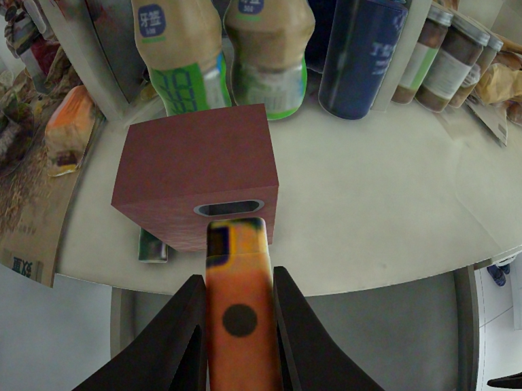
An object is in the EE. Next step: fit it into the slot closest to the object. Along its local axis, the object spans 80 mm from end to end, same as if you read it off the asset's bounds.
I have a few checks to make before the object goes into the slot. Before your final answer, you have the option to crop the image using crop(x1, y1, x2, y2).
crop(130, 131, 390, 391)
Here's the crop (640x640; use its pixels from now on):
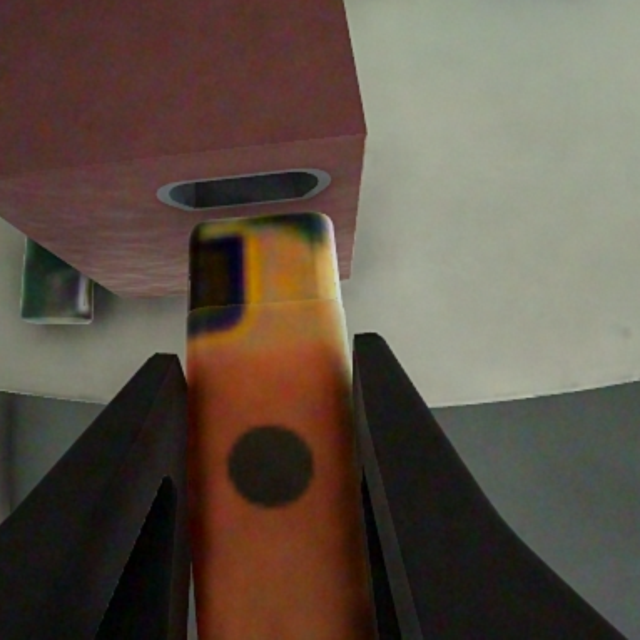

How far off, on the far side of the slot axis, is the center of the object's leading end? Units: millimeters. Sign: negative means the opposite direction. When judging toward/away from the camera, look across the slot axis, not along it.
2.4

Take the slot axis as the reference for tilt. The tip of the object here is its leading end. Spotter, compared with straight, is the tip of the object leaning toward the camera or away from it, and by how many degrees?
Away from the camera, 9°

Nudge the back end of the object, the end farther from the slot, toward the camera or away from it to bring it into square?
Away from it
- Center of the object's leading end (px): x=260, y=227
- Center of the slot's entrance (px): x=243, y=191
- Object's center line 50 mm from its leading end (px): x=282, y=566
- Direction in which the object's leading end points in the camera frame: [-0.09, -0.81, 0.58]
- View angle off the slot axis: 67°
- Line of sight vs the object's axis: 61°
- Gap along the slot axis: 5.4 mm
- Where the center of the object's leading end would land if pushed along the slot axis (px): x=258, y=196
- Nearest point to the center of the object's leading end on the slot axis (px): x=245, y=223
